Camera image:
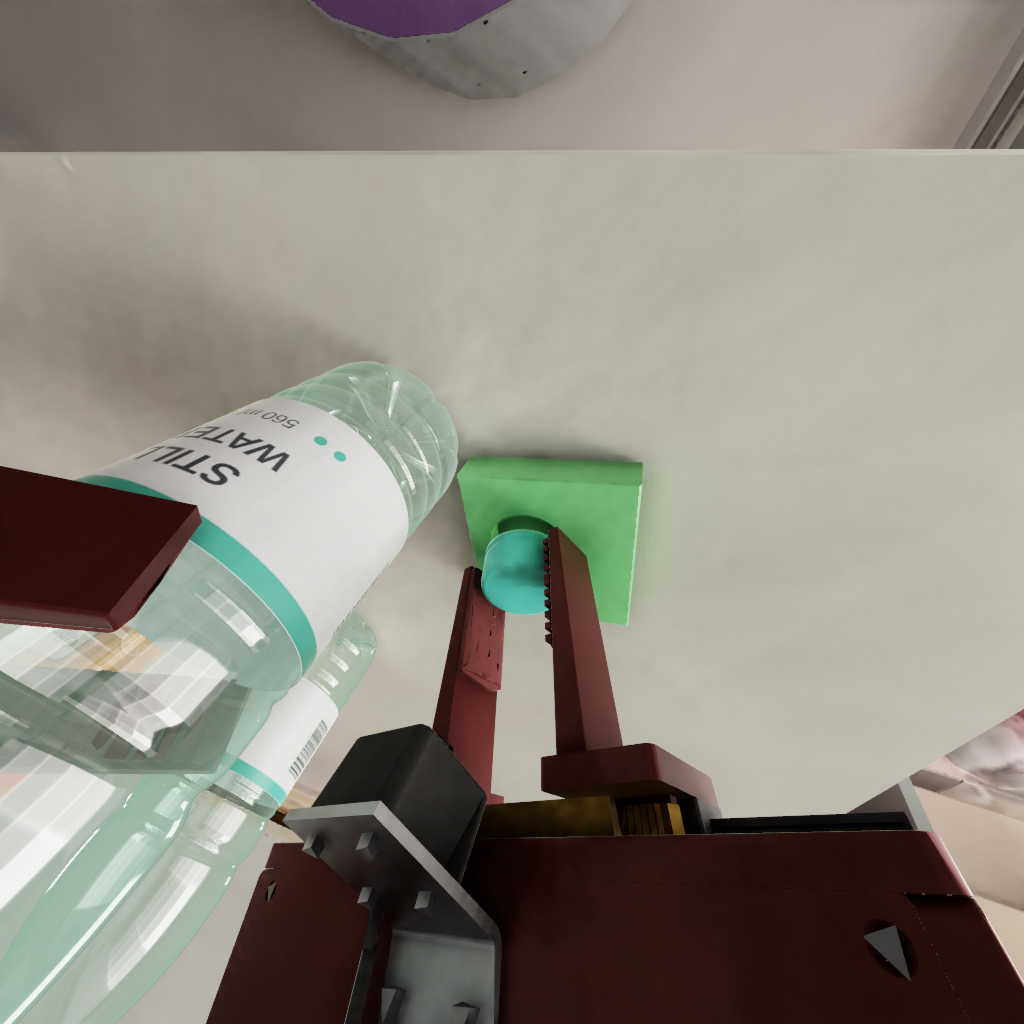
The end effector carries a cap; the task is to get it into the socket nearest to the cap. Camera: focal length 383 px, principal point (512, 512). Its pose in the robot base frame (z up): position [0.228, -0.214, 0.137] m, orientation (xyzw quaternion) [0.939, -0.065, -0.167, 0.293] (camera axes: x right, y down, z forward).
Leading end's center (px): (524, 558)
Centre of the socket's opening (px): (528, 547)
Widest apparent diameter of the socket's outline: 80 px
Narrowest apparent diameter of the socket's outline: 58 px
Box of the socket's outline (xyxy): [490, 515, 568, 576]
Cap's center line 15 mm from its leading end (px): (522, 587)
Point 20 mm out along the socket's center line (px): (515, 580)
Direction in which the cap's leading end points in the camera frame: [0.10, -0.64, 0.76]
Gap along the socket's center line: 0.0068 m
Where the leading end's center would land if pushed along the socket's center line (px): (528, 548)
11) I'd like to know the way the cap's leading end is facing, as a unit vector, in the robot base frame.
[-0.16, 0.10, -0.98]
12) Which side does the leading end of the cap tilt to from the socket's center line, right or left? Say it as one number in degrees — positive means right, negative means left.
-11
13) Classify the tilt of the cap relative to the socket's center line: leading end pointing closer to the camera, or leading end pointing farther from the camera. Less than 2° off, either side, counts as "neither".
neither
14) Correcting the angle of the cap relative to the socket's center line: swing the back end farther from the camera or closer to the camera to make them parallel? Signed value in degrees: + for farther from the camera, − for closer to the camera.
-1
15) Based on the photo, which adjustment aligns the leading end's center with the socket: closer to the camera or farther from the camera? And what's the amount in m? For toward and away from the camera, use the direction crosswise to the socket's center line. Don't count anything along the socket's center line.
Closer, 0.0002 m
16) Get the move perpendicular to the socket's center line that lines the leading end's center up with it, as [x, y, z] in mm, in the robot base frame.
[-0.2, 0.4, 0.0]
